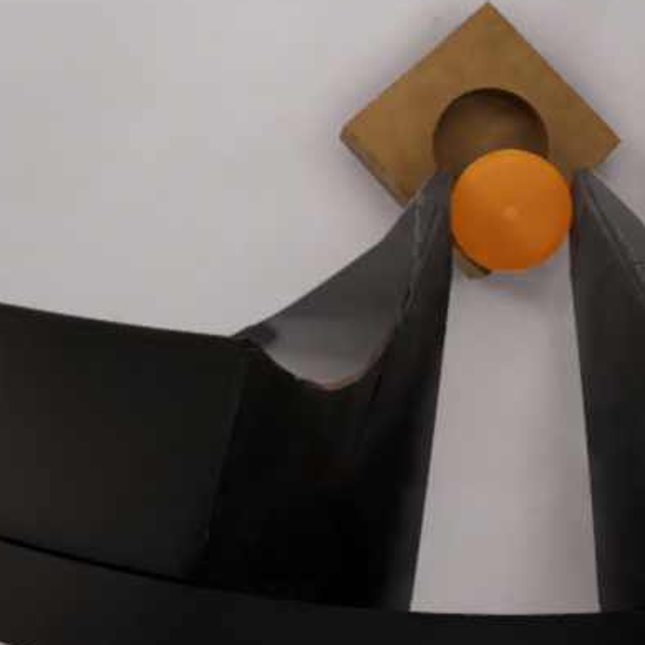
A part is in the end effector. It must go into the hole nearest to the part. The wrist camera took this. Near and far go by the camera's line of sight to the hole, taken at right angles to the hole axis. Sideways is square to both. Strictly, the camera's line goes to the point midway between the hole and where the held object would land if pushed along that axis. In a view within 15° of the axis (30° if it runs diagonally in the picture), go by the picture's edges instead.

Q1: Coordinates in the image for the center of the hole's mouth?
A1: (491, 145)

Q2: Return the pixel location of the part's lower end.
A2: (509, 207)

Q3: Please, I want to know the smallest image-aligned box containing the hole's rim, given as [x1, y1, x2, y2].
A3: [432, 88, 548, 204]

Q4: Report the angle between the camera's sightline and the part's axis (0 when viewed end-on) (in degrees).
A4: 5

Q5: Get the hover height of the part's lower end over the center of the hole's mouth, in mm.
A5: 8.7

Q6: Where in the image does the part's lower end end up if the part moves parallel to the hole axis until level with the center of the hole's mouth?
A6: (498, 211)

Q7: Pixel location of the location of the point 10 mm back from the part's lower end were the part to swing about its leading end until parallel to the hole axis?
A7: (524, 201)

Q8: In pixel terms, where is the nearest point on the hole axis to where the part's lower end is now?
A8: (502, 137)

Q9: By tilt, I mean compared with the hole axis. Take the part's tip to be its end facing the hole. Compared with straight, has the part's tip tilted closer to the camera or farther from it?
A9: Farther from the camera.

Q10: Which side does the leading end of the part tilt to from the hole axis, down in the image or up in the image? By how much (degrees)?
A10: 2 deg up

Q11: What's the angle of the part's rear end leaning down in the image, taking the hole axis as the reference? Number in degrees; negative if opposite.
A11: 2
